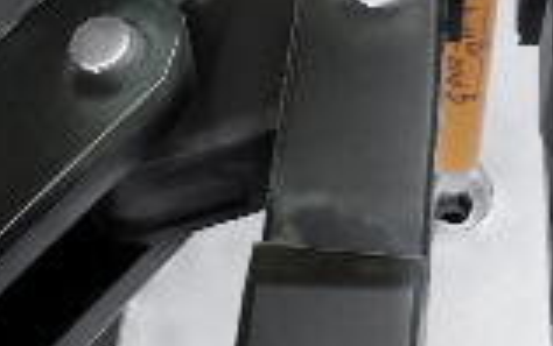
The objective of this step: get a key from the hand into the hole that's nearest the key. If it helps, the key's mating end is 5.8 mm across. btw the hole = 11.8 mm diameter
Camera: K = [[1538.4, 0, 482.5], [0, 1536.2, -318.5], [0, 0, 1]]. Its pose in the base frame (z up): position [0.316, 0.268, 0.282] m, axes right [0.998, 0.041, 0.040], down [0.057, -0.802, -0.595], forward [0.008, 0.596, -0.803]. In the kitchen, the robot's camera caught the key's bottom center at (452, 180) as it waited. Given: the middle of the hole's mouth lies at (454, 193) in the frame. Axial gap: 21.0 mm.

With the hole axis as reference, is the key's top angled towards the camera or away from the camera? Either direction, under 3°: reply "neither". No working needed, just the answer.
away
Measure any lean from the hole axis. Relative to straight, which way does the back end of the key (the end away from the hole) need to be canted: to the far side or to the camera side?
Camera side
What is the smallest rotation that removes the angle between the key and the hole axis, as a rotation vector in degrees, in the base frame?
[5, 0, 0]
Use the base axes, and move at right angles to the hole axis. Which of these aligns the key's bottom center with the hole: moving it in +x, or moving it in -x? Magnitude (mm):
+x, 0.6 mm
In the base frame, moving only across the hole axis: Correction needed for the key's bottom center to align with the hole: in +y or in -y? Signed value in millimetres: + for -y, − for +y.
-5.0
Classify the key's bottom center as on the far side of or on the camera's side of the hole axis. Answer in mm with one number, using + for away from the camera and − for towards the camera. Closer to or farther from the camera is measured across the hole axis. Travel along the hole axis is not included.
-5.0
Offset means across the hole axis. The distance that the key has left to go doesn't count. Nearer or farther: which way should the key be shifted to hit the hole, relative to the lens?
Farther
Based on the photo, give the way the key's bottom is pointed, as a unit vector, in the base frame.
[-0.01, -0.09, -1.00]
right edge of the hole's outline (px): (490, 196)
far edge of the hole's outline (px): (457, 158)
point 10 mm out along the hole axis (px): (456, 173)
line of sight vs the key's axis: 23.6°
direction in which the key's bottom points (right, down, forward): [-0.05, 0.66, 0.75]
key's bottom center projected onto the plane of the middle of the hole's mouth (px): (449, 222)
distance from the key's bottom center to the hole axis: 5.0 mm
